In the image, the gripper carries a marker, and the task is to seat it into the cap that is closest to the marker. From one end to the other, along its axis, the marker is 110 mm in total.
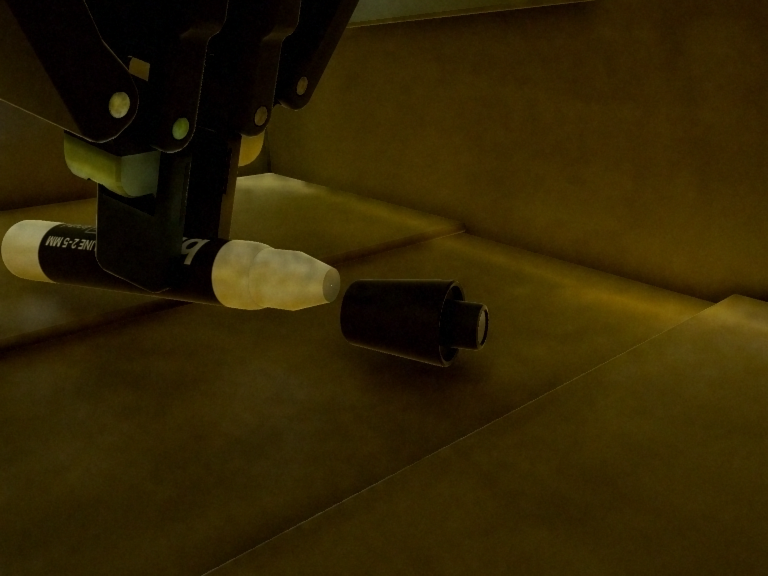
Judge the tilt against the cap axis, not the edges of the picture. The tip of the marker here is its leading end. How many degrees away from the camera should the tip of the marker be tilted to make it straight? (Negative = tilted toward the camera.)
2°
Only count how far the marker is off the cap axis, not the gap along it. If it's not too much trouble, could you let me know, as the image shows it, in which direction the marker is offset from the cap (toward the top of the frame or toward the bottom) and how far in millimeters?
Toward the top of the frame, 5.5 mm
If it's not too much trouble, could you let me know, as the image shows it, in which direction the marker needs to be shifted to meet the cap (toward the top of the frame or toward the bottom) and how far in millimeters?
Toward the bottom of the frame, 5.5 mm
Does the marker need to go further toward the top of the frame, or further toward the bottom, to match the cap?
Further toward the bottom
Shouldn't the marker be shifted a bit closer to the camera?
No
